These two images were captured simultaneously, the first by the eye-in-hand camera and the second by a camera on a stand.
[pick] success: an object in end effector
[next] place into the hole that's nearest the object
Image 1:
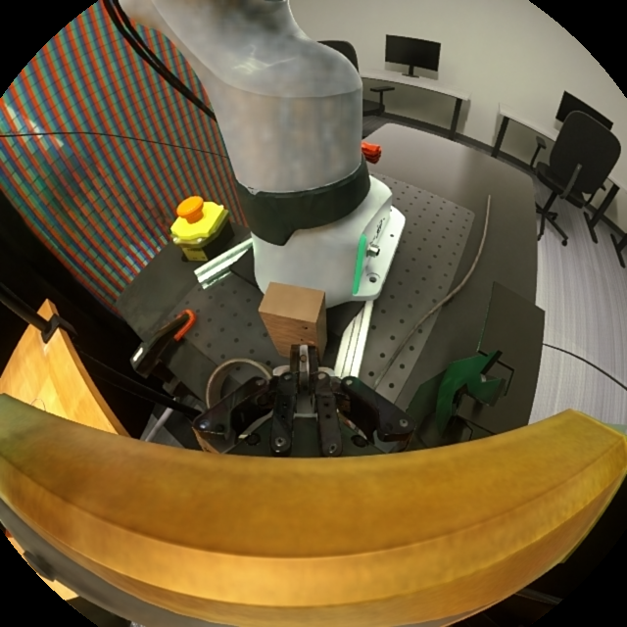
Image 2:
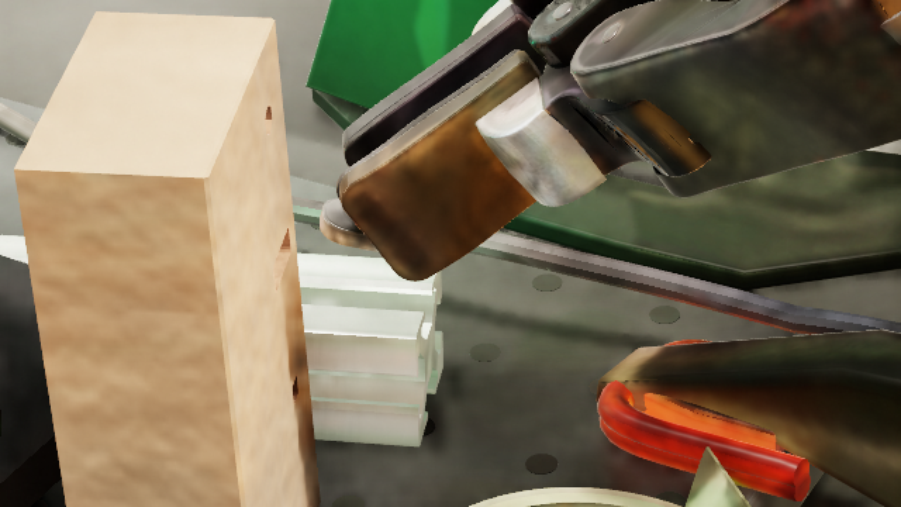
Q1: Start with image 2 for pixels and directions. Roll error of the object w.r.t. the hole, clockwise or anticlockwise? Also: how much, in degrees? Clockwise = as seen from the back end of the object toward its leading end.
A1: 1° clockwise
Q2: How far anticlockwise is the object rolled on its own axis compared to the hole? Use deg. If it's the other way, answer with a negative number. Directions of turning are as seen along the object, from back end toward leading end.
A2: -1
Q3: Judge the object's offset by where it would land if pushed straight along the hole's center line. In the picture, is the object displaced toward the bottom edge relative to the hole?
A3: No
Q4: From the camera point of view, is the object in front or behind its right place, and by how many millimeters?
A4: In front, 5 mm
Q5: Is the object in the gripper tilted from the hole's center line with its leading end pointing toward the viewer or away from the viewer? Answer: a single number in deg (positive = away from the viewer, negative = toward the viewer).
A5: -19
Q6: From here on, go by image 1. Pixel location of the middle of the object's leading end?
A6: (303, 344)
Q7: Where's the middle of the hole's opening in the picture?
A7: (307, 341)
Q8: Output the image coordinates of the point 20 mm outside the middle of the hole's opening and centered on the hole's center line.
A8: (301, 362)
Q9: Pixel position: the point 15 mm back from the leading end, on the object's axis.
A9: (303, 362)
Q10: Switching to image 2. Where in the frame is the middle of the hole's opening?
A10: (282, 259)
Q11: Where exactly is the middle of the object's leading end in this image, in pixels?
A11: (320, 217)
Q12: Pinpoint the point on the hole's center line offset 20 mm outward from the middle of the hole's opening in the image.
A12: (402, 265)
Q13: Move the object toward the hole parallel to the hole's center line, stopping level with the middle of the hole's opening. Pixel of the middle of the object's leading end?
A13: (277, 215)
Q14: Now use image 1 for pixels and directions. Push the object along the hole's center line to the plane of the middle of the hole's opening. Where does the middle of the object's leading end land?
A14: (306, 337)
